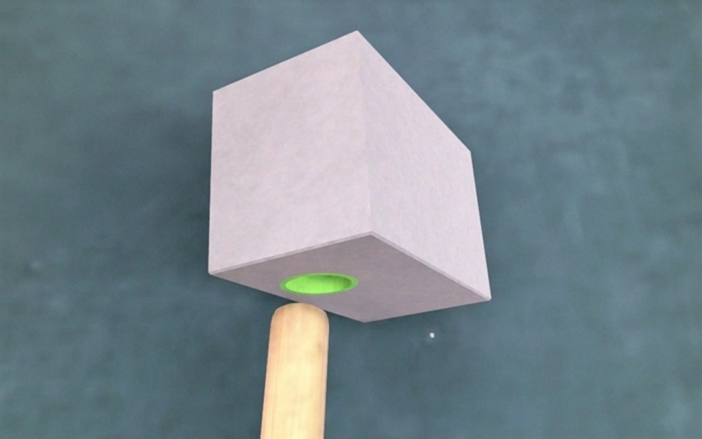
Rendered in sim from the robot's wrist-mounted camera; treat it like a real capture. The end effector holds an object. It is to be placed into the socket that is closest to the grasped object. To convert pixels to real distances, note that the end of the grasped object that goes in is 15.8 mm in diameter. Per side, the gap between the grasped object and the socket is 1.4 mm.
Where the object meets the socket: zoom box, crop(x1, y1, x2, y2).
crop(190, 169, 460, 439)
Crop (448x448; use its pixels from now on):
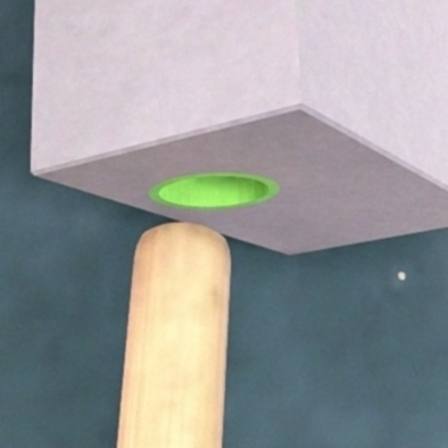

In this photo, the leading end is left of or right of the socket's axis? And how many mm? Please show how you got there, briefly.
Leading end at (184, 232), socket at (214, 192)
Gap along the axis ≈ 6.8 mm
Pushed straight in, it lands at (183, 192)
Its miss has a component of 30.8 px left
Scale that way ≈ 6.04 px/mm
Offset = 30.8 / 6.04 = 5.1 mm
Final answer: left, 5.1 mm

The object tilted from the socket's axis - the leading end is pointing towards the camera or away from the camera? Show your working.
If it were straight, the object would be seen about 77° from end-on
It's seen about 68° from end-on
Its back end leans 77 - 68 = 9° towards the camera, so its leading end points away from the camera
Final answer: away

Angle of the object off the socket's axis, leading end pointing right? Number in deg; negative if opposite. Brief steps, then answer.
Leading end at (184, 232)
20 mm back along its center line: (175, 354)
If it were straight, that would be at (188, 358)
The difference has a component of 12.7 px left
At about 6.48 px/mm, that's 12.7 / 6.48 = 2.0 mm
Its back end leans asin(2.0 / 20) = 6° that way, so its leading end points right
Final answer: +6
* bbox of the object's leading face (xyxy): [142, 215, 226, 248]
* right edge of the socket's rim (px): (270, 189)
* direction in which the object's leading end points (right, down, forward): [0.03, -0.86, 0.50]
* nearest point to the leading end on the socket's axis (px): (216, 232)
